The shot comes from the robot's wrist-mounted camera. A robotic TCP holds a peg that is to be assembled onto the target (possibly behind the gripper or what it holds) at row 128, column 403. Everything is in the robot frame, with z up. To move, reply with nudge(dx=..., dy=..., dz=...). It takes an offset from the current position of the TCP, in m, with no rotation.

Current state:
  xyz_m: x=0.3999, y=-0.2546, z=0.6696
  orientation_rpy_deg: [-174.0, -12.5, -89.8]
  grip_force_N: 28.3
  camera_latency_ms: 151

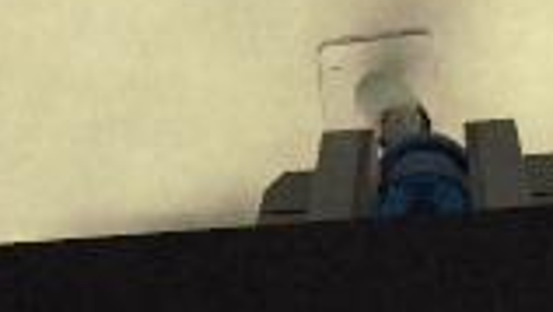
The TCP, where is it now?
x=0.3999, y=-0.2546, z=0.6696
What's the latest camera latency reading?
151 ms
